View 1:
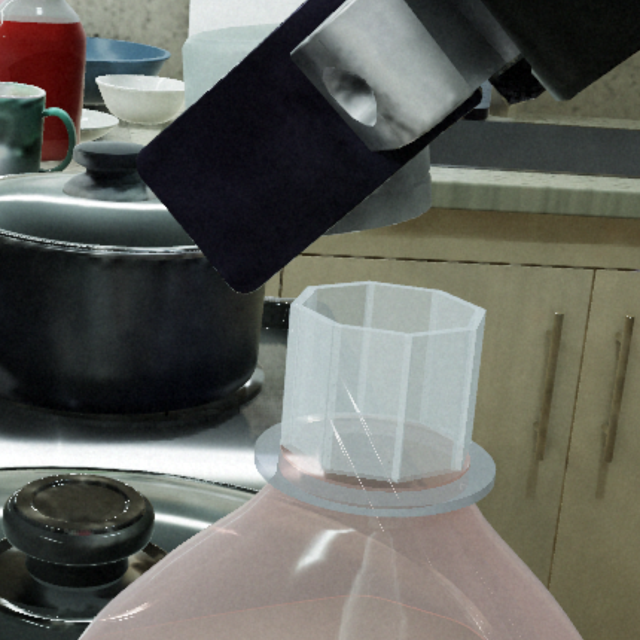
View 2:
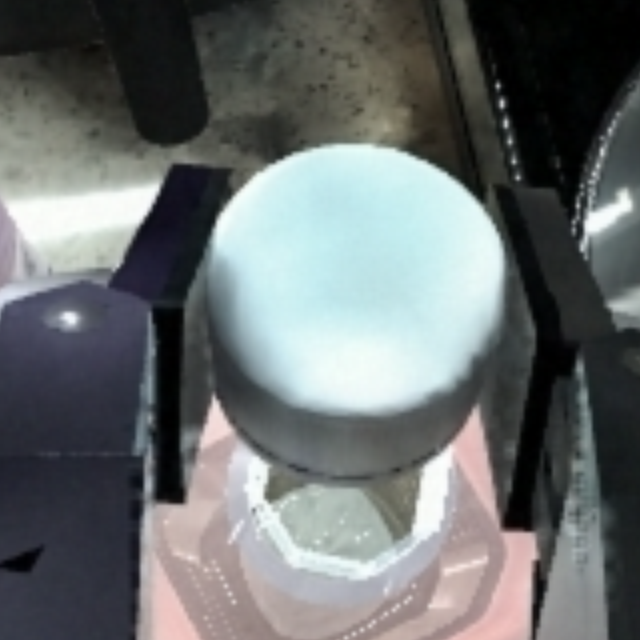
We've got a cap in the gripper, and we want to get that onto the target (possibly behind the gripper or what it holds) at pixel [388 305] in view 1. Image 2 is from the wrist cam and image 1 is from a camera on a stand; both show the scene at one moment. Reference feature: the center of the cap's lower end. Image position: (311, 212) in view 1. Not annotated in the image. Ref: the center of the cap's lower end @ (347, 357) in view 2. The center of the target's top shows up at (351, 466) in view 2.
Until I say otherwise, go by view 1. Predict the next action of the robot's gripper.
Tilt the cap's top 7 deg right, pivoting on its leading end. Move the cap 11 mm right and 1 mm to the far side. Then slide it straight on.
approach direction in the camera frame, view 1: [-0.09, 0.95, 0.31]
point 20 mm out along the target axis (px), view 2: (359, 443)
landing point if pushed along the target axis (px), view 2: (343, 378)
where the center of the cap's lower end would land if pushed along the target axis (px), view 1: (303, 300)
